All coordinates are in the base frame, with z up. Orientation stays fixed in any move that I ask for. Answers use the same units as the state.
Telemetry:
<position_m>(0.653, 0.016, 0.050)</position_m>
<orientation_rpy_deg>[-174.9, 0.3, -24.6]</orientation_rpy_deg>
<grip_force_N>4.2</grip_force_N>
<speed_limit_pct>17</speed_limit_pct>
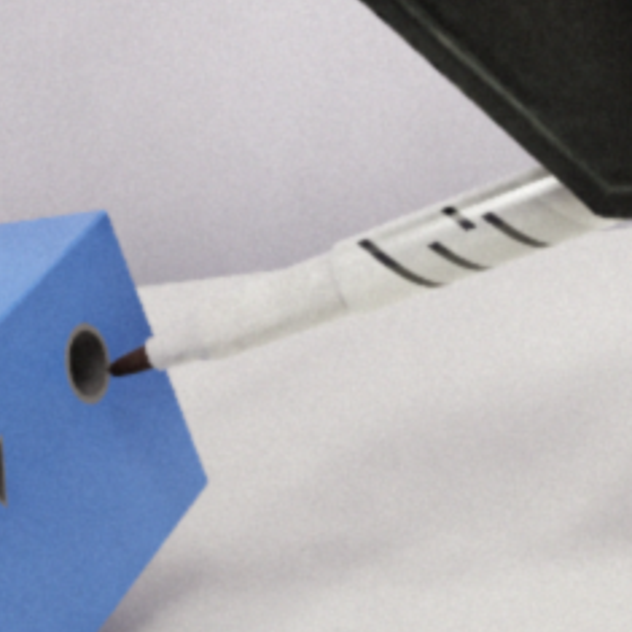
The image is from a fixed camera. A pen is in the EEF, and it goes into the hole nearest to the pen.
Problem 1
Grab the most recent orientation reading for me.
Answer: [-174.9, 0.3, -24.6]
